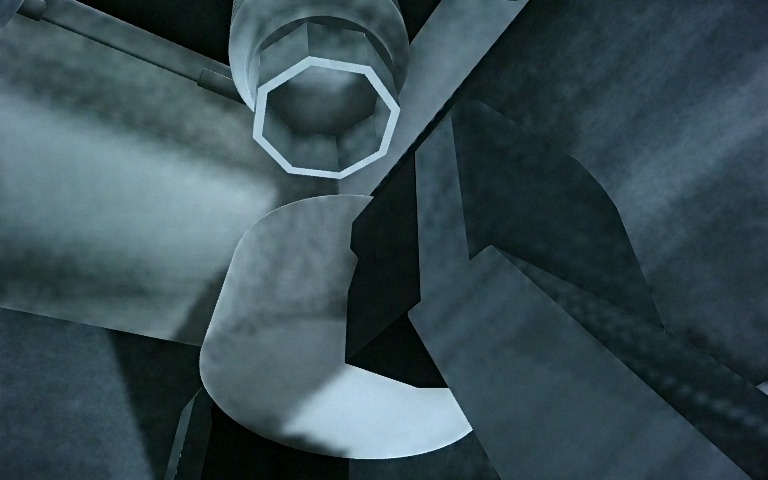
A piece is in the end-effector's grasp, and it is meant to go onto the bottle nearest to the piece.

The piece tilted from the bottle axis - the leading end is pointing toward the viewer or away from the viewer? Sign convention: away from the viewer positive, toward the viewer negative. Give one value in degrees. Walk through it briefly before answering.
Leading end at (359, 288)
10 mm back along its center line: (349, 362)
If it were straight, that would be at (368, 363)
The difference has a component of 1.4 px toward the viewer
At about 5.0 px/mm, that's 1.4 / 5.0 = 0.3 mm
Its back end leans asin(0.3 / 10) = 2° that way, so its leading end points away from the viewer
Final answer: 2
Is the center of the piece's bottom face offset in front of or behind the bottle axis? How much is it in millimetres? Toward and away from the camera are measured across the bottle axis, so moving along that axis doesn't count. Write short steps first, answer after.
Leading end at (359, 288), bottle at (326, 123)
Gap along the axis ≈ 36.6 mm
Pushed straight on, it lands at (338, 107)
Its miss has a component of 14.7 px toward the viewer
Scale that way ≈ 5.22 px/mm
Offset = 14.7 / 5.22 = 2.8 mm
Final answer: In front, 2.8 mm
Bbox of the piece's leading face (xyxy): [232, 192, 487, 358]
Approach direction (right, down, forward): [-0.12, -0.73, 0.67]
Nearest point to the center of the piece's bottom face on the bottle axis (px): (342, 304)
